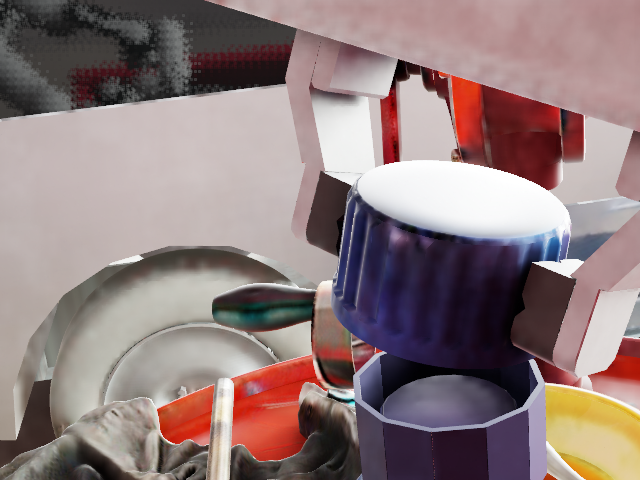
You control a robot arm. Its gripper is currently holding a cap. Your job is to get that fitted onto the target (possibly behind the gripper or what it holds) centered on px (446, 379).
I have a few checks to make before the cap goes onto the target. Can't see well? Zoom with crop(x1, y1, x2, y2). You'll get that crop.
crop(280, 120, 640, 480)
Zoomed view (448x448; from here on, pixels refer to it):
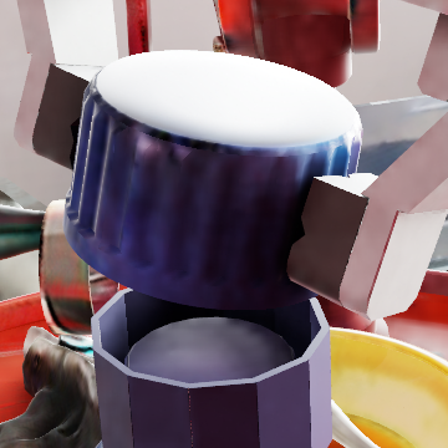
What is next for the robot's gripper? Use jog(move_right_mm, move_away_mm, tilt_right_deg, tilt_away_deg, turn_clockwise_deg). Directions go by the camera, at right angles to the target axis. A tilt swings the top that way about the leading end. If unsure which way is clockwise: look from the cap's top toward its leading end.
jog(0.0, 0.0, -11, 2, 0)
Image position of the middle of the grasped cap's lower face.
(201, 235)
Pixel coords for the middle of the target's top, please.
(207, 323)
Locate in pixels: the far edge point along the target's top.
(203, 268)
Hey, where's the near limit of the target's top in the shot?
(211, 388)
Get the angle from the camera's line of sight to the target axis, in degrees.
61
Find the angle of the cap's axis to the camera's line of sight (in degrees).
63
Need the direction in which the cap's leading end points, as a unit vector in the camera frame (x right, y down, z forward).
[-0.09, 0.91, 0.41]
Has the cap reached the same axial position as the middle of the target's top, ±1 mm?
no
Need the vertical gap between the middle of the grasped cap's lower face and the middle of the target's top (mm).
17.3
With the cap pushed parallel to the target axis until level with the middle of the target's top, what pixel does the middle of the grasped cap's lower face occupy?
(207, 323)
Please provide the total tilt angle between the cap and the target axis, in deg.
11
